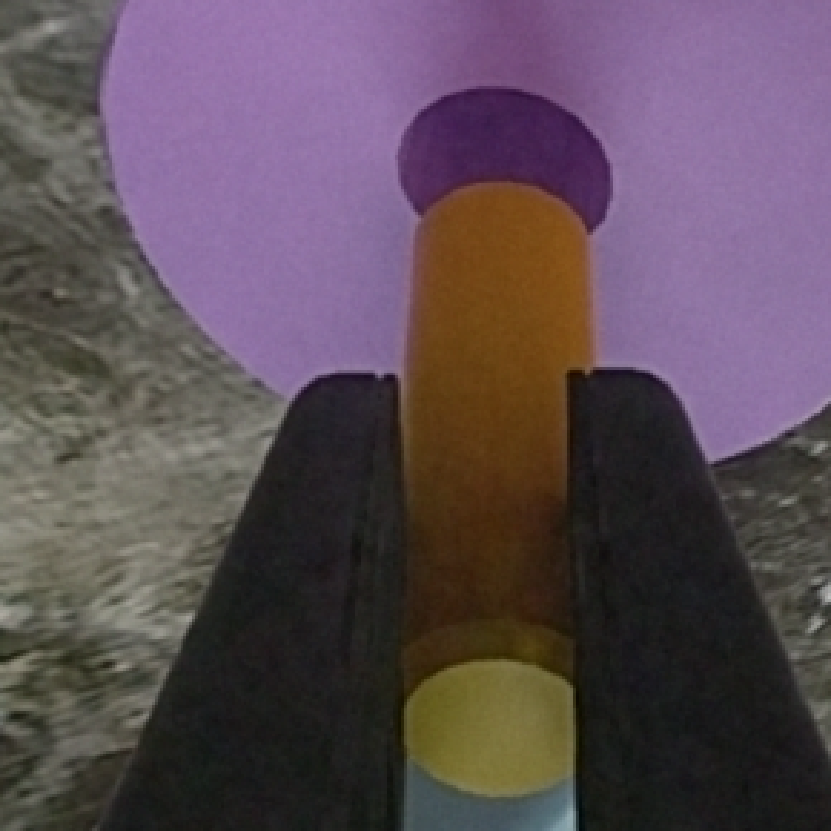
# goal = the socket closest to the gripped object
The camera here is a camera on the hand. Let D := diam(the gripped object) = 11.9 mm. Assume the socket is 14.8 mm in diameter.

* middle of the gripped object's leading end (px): x=501, y=241
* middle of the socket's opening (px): x=504, y=175
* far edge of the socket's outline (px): x=490, y=258
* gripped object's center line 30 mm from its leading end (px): x=497, y=688
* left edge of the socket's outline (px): x=396, y=152
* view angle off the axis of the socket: 43°
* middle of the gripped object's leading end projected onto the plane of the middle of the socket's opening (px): x=508, y=197
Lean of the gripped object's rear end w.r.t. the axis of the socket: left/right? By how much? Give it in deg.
right, 7°
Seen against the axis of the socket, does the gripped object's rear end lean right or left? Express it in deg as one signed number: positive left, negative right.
-7
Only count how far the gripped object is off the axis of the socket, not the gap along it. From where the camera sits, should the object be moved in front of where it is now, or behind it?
in front
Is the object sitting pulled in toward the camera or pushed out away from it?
Pushed out away from the camera, 2 mm.
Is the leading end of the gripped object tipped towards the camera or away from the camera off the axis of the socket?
away
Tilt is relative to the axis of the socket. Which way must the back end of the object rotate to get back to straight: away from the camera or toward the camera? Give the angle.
Away from the camera, 2°
